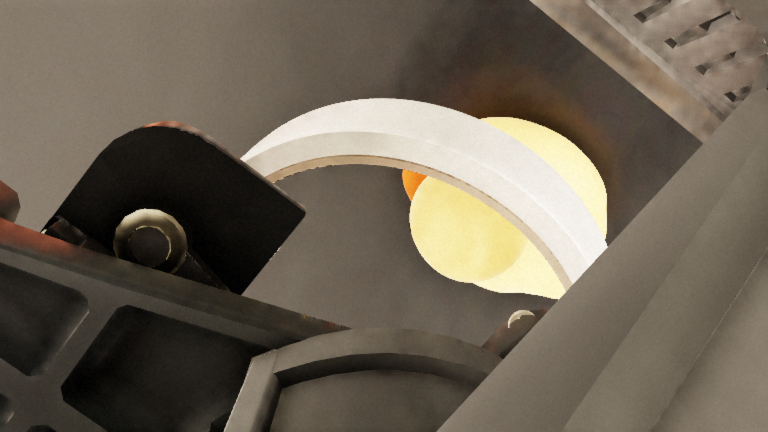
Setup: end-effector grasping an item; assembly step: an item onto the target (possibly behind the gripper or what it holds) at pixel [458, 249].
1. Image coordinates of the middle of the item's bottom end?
[401, 299]
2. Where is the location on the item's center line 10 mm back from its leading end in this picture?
[390, 324]
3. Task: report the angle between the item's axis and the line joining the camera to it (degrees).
34 degrees
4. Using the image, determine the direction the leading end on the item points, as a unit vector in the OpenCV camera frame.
[0.26, -0.43, 0.87]
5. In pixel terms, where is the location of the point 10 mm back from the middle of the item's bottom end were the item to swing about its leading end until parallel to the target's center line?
[389, 324]
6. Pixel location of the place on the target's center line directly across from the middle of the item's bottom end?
[445, 279]
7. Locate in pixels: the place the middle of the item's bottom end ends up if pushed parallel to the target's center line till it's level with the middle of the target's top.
[416, 268]
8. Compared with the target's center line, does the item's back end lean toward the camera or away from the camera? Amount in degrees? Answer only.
toward, 1 degree
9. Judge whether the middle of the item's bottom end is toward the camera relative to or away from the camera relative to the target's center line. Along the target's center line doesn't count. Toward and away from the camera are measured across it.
away
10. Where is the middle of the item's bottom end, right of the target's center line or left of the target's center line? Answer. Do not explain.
left
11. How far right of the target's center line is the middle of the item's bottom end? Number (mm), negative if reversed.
-7
